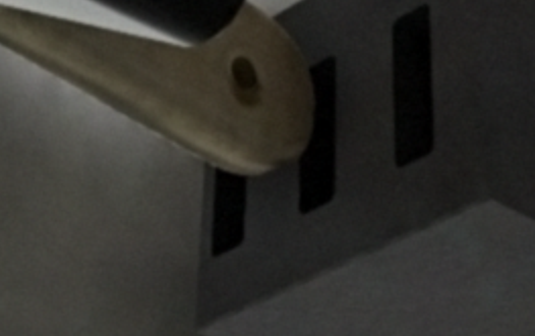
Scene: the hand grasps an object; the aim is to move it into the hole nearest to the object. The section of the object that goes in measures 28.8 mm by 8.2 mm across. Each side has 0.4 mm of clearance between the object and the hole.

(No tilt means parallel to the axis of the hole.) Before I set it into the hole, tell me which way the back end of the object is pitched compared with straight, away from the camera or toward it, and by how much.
Toward the camera by 4°
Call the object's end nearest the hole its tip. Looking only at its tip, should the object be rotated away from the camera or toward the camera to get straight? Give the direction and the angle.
Toward the camera, 4°
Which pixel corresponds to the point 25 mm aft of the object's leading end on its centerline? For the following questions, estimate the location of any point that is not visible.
(199, 64)
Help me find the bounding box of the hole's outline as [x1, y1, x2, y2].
[298, 53, 335, 217]
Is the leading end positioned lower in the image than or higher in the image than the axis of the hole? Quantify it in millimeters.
0 mm
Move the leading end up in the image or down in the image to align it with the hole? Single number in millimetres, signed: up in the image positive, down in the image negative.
0
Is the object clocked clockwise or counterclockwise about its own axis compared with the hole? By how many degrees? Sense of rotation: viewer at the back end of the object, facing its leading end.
Clockwise, 4 degrees
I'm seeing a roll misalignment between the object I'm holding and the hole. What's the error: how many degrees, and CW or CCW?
4° CW
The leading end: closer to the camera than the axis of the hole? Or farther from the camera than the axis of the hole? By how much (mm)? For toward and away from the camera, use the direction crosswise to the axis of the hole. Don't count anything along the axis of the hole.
0 mm
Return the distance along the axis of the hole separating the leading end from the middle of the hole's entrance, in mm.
5 mm
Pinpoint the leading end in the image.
(299, 122)
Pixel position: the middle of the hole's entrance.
(317, 133)
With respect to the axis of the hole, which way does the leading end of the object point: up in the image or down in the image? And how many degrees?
Down, 2 degrees
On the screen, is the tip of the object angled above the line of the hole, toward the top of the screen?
No
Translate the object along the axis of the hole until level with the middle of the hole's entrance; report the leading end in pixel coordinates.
(319, 132)
